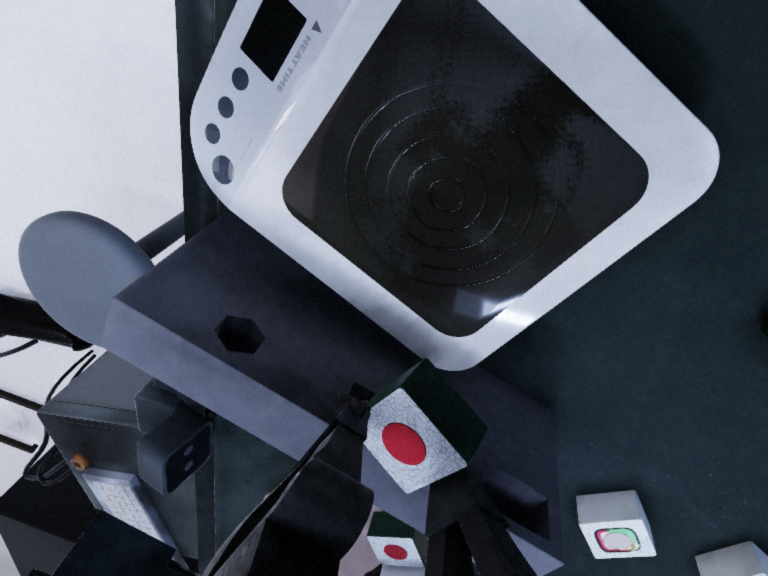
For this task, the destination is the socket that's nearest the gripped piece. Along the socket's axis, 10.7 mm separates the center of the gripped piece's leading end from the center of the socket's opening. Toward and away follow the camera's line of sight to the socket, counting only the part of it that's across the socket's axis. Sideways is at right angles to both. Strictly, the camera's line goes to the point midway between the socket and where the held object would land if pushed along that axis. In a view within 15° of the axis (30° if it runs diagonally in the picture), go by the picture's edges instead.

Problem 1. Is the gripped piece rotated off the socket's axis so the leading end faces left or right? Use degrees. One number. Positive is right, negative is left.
-9
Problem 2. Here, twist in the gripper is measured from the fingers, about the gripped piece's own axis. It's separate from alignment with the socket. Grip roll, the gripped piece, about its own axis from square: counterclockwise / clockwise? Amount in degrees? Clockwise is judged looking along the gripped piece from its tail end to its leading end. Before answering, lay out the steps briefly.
Across its leading end, its midline runs from (360, 409) to (418, 477)
Square in the fingers, that would run from (354, 420) to (423, 465)
So it's rolled about 20° clockwise
So: clockwise, 20°
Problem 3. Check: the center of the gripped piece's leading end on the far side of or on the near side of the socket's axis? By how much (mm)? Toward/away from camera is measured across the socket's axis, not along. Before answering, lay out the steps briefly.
Leading end at (389, 443), socket at (382, 419)
Gap along the axis ≈ 10.7 mm
Pushed straight in, it lands at (377, 455)
Its miss has a component of 29.0 px to the near side
Scale that way ≈ 1.73 px/mm
Offset = 29.0 / 1.73 = 16.8 mm
So: near side, 16.8 mm
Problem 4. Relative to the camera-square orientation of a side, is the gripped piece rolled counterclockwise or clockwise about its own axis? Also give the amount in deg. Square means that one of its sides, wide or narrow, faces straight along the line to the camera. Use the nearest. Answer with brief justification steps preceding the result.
Across its leading end, its midline runs from (360, 409) to (418, 477)
Square to the camera, that would run from (367, 403) to (412, 484)
So it's rolled about 16° counterclockwise
So: counterclockwise, 16°
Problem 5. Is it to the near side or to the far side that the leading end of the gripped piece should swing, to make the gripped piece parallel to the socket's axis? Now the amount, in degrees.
near side, 3°
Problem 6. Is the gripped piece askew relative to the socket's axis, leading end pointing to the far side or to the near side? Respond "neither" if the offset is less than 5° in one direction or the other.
neither
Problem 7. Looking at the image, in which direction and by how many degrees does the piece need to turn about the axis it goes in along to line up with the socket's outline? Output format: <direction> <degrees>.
counterclockwise 17
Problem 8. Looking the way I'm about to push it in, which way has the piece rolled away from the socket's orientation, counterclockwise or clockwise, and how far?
Clockwise, 17°.
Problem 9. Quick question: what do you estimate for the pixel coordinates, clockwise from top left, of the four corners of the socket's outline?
(354, 381), (421, 421), (411, 460), (339, 417)
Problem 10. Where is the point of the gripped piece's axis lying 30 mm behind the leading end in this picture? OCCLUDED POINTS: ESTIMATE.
(435, 415)
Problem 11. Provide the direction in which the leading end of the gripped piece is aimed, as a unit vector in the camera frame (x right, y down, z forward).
[-0.56, 0.54, 0.62]
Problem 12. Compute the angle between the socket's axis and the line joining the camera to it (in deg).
44°
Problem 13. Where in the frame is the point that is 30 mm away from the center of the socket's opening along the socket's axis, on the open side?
(416, 381)
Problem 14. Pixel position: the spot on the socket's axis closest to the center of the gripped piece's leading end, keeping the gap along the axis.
(393, 406)
